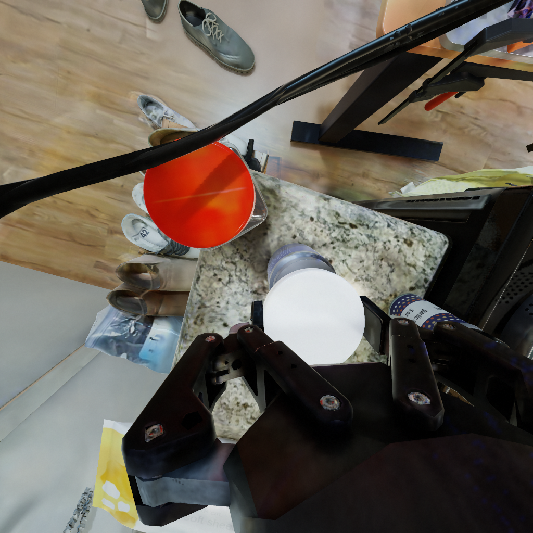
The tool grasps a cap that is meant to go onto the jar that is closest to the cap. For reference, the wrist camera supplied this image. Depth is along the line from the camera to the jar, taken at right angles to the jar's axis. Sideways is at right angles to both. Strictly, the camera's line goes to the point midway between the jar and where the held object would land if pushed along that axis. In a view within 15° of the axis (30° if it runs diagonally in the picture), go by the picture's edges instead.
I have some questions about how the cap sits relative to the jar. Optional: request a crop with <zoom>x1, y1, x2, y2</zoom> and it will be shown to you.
<zoom>210, 220, 390, 400</zoom>
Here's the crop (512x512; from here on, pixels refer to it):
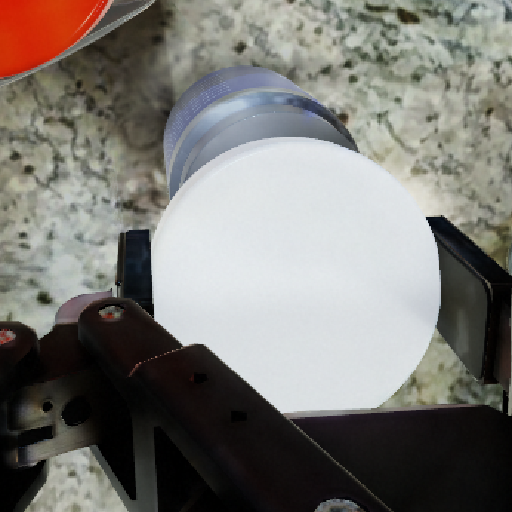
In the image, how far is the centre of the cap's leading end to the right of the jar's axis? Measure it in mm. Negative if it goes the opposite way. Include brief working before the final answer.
Leading end at [286, 276], jar at [275, 205]
Gap along the axis ≈ 47.0 mm
Pushed straight on, it lands at [253, 207]
Its miss has a component of 20.9 px to the left
Scale that way ≈ 3.3 px/mm
Offset = 20.9 / 3.3 = 6.3 mm
Final answer: -6.3
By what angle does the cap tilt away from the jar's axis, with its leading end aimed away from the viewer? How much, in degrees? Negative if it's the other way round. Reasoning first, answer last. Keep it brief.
Leading end at [286, 276]
10 mm back along its center line: [295, 288]
If it were straight, that would be at [296, 296]
The difference has a component of 7.3 px toward the viewer
At about 4.11 px/mm, that's 7.3 / 4.11 = 1.8 mm
Its back end leans asin(1.8 / 10) = 10° that way, so its leading end points away from the viewer
Final answer: 10
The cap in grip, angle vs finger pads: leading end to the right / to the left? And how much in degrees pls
0°
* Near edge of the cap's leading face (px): [218, 153]
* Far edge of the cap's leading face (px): [352, 396]
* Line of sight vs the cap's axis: 18°
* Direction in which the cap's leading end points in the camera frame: [-0.01, -0.05, 1.00]
